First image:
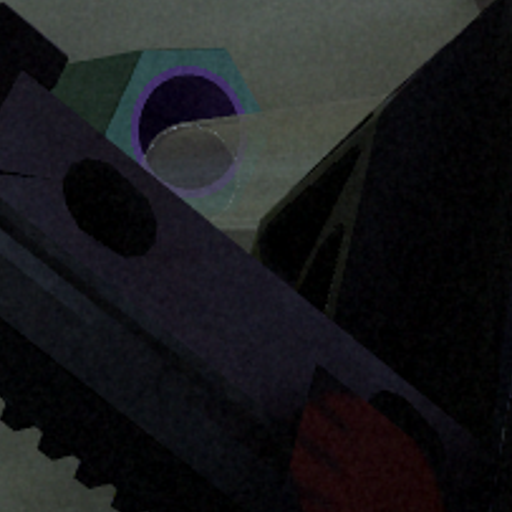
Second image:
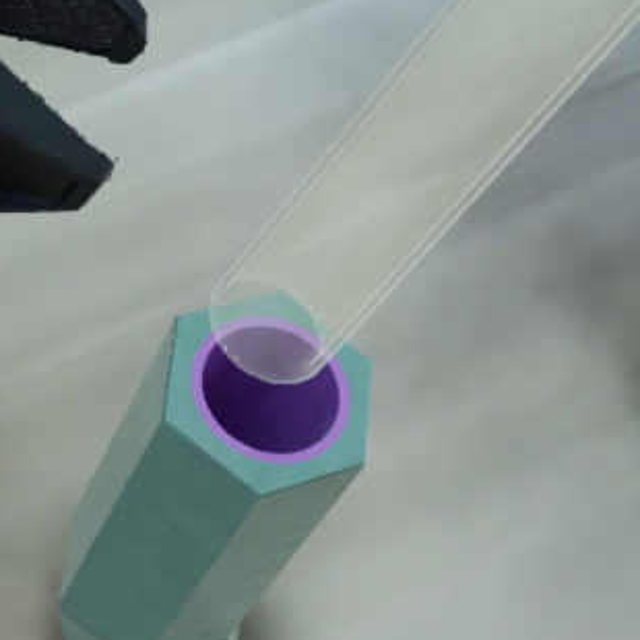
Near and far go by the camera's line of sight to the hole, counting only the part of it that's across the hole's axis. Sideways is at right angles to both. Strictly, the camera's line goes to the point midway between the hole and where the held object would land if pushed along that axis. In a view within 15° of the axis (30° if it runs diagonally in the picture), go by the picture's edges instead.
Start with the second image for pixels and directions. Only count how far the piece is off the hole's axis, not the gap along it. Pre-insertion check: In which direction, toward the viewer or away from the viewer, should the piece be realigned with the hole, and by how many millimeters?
Toward the viewer, 5 mm
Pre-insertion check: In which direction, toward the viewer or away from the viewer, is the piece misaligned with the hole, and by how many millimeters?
Away from the viewer, 5 mm
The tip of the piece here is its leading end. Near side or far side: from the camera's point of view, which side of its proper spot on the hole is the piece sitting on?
Far side
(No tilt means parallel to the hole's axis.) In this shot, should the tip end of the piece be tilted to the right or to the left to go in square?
It should be tilted to the right.
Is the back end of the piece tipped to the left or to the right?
right
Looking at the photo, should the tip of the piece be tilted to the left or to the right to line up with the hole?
To the right.
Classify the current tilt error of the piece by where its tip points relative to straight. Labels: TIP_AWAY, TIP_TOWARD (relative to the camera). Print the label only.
TIP_TOWARD
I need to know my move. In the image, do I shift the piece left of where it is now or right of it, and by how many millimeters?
Right of it, 4 mm
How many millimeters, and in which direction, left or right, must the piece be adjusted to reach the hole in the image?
4 mm, right
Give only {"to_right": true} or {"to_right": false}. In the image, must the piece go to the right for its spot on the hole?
{"to_right": true}
